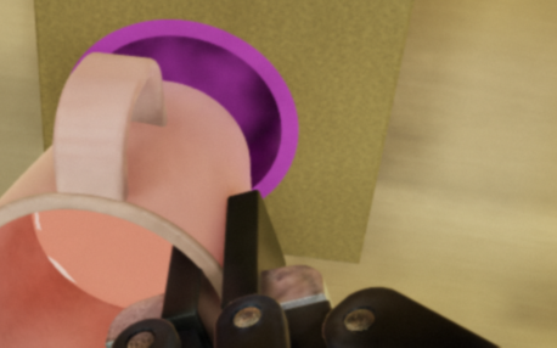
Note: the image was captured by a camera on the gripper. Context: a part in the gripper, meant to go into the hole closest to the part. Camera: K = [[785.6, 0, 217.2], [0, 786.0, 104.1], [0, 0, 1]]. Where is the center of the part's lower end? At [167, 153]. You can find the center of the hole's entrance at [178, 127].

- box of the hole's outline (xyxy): [78, 35, 281, 208]
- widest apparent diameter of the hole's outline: 205 px
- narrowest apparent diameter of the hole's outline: 169 px
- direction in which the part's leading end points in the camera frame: [0.17, -0.47, 0.86]
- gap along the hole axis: 5.6 mm
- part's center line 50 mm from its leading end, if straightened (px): [130, 279]
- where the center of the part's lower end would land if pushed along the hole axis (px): [170, 142]

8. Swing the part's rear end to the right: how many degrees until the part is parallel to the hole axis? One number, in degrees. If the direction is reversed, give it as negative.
4

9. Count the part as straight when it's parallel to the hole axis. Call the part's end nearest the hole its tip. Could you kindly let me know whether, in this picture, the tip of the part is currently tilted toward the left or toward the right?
The tip is tilted toward the right.

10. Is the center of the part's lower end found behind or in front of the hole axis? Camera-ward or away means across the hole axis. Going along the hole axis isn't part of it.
behind

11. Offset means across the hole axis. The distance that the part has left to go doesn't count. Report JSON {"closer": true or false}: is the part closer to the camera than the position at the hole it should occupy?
{"closer": false}

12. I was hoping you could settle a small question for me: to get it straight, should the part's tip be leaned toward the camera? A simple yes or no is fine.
Yes
